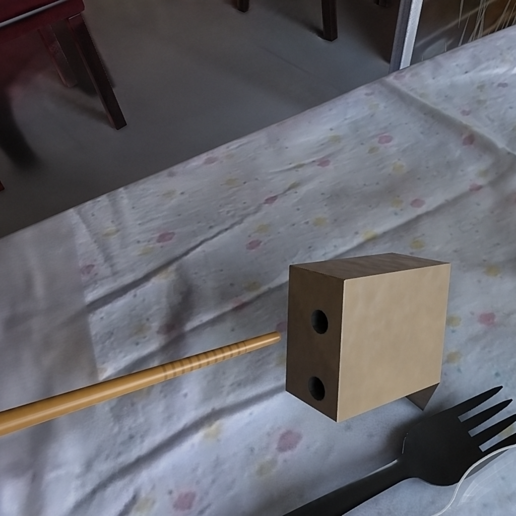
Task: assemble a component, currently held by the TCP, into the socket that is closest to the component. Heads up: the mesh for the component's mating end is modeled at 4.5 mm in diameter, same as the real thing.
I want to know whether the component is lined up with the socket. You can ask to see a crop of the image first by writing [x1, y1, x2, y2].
[210, 260, 350, 400]
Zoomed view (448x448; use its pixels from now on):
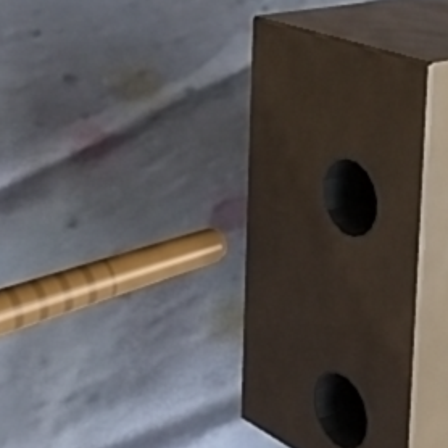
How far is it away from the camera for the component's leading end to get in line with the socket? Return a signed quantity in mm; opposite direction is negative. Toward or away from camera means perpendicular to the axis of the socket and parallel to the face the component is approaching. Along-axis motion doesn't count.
-5
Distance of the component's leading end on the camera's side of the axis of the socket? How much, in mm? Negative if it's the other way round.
-5
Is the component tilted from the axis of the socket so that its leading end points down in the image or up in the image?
Up
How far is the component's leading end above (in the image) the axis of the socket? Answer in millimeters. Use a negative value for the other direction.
-2
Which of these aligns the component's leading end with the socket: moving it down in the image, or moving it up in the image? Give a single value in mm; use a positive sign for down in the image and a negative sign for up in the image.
-2
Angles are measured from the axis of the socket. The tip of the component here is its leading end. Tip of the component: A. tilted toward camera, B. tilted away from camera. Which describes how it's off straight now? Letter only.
A
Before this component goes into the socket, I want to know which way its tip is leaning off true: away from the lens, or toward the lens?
Toward the lens
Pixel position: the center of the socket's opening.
(349, 197)
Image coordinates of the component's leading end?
(223, 241)
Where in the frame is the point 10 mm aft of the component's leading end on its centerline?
(142, 266)
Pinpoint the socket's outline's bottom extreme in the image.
(359, 237)
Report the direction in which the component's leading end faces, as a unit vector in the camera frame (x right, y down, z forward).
[0.86, -0.18, 0.48]
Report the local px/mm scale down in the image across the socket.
9.3
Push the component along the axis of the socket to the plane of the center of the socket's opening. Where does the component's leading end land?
(325, 217)
